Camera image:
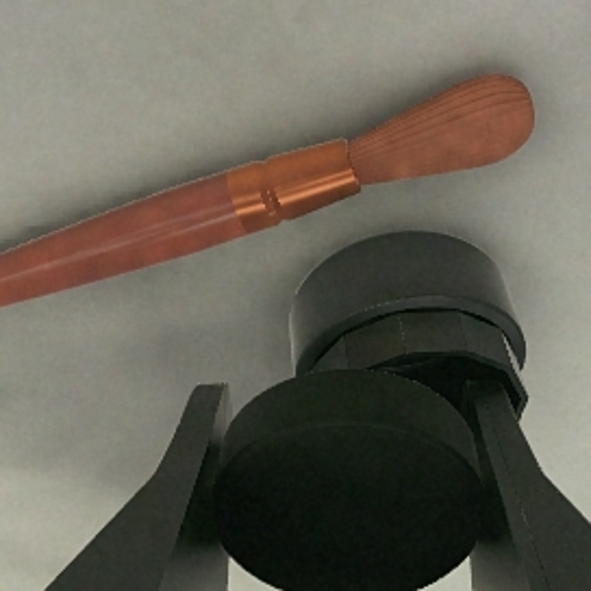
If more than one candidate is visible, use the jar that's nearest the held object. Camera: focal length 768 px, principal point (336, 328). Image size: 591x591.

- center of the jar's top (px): (420, 418)
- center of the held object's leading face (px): (348, 466)
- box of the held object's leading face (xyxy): [220, 366, 477, 548]
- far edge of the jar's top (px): (425, 473)
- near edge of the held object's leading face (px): (330, 367)
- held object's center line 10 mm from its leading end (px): (348, 508)
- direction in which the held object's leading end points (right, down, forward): [0.01, -0.59, 0.81]
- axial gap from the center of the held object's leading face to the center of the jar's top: 7.6 mm
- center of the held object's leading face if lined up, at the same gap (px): (427, 452)
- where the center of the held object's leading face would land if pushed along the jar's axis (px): (343, 432)
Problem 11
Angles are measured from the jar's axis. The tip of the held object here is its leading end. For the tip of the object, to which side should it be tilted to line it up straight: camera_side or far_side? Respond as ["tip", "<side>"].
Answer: ["tip", "camera_side"]
